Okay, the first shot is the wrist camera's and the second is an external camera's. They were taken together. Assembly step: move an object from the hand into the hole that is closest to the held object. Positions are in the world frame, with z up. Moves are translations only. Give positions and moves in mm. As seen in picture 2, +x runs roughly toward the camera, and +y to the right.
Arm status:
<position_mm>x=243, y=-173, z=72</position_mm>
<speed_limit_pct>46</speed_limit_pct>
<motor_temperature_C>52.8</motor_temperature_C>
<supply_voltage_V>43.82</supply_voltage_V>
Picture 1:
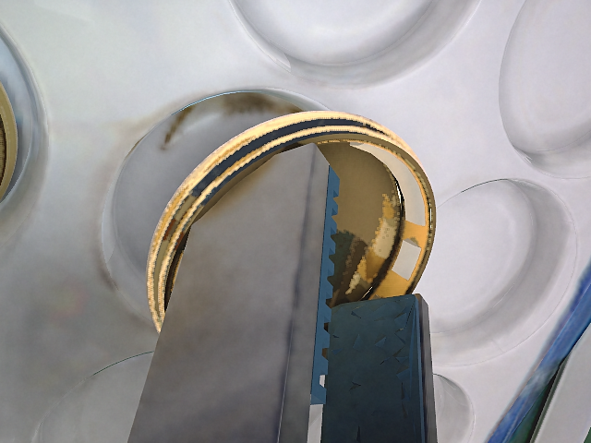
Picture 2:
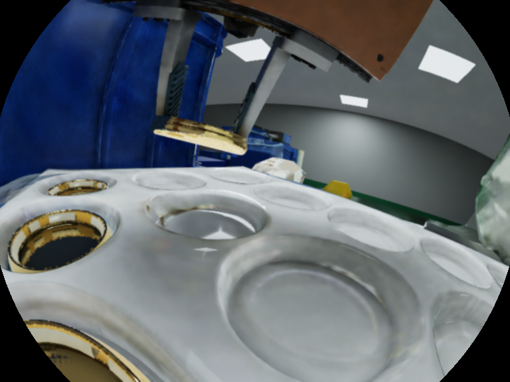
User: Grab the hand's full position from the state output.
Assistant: x=243, y=-173, z=72

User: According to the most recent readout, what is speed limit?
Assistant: 46%

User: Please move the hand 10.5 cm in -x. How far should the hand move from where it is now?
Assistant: x=-105, y=0, z=0
